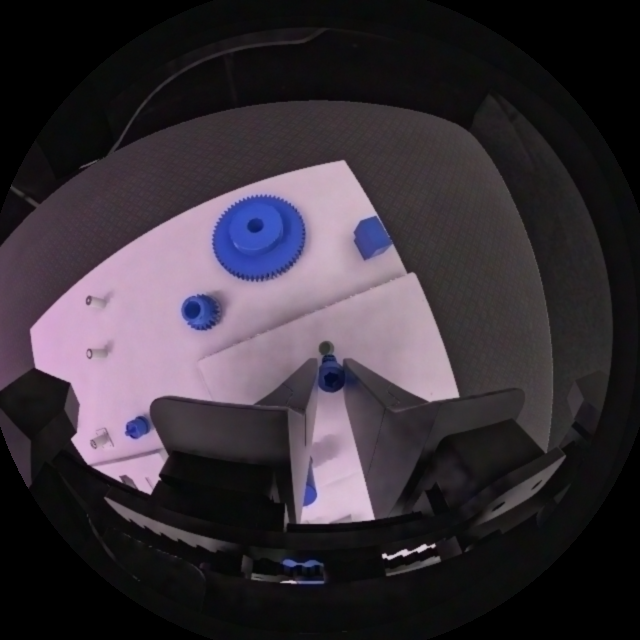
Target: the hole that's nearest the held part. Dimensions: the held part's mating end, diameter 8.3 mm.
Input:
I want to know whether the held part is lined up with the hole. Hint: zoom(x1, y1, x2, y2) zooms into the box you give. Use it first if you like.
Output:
zoom(270, 310, 370, 410)
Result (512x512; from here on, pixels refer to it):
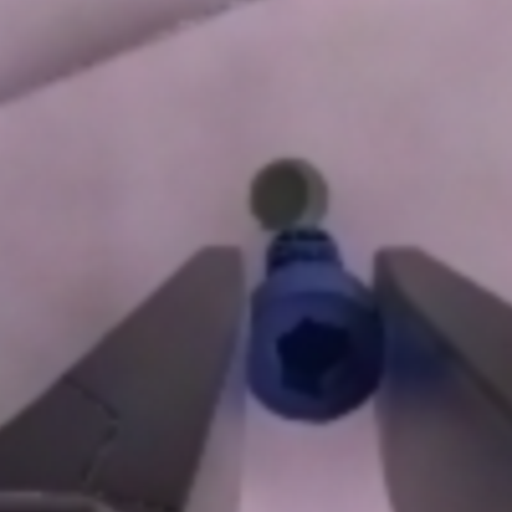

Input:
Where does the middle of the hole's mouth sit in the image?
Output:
(288, 197)

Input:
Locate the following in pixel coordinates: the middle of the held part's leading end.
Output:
(302, 260)

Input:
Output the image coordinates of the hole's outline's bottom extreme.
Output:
(288, 237)

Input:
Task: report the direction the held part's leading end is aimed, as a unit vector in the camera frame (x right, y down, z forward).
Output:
[0.01, -0.15, 0.99]

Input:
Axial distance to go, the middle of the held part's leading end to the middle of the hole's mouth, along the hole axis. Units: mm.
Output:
Unclear when looking along the axis: roughly 0 to 12 mm. A side view would help.

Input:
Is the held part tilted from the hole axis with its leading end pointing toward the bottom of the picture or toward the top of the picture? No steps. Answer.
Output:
up

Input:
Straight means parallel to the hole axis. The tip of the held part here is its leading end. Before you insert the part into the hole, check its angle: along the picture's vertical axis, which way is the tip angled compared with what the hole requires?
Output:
Up

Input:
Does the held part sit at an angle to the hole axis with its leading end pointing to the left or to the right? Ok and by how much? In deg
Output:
7° right

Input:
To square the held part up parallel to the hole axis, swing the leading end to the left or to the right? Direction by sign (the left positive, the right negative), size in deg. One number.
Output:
7

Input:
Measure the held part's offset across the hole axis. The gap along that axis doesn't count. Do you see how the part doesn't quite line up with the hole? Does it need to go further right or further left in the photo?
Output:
It needs to go further left.

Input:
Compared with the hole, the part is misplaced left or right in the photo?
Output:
Right

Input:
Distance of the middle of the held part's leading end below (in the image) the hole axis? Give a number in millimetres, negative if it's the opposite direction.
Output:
6.8

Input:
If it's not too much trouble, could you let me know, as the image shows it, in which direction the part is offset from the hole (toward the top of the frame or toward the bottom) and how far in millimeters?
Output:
Toward the bottom of the frame, 6.8 mm

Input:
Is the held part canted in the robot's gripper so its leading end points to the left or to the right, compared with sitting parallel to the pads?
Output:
right
